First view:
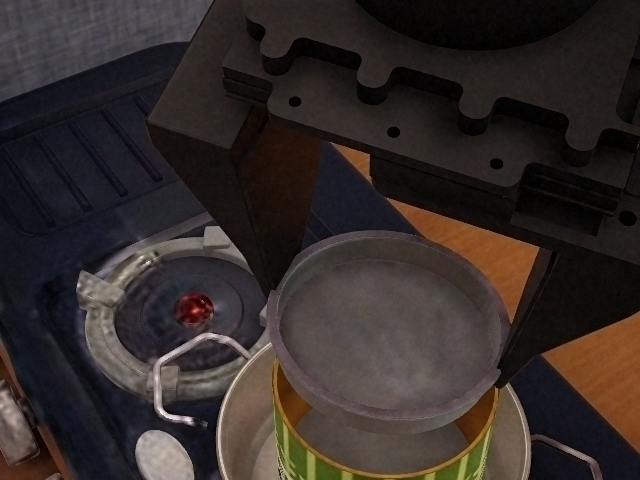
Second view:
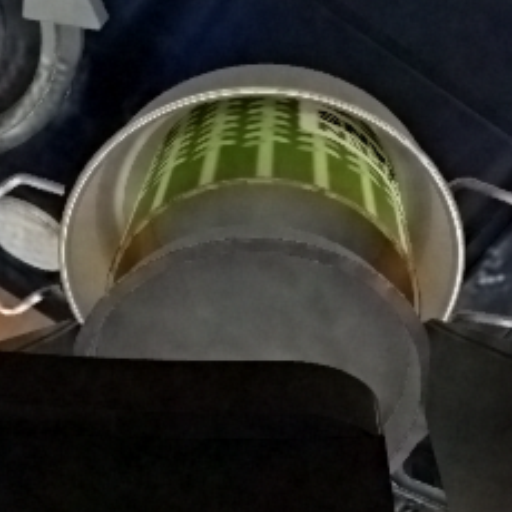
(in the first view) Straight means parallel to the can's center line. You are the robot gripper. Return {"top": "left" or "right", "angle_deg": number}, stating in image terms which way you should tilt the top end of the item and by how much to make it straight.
{"top": "left", "angle_deg": 3.8}
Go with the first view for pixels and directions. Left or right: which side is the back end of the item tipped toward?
Right
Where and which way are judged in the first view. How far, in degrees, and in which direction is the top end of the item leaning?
3.8° to the right
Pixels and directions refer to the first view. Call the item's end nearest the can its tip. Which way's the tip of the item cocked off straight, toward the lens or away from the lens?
Toward
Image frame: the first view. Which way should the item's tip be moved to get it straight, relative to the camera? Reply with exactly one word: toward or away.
away
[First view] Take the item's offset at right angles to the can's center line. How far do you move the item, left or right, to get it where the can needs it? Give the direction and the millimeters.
1 mm right
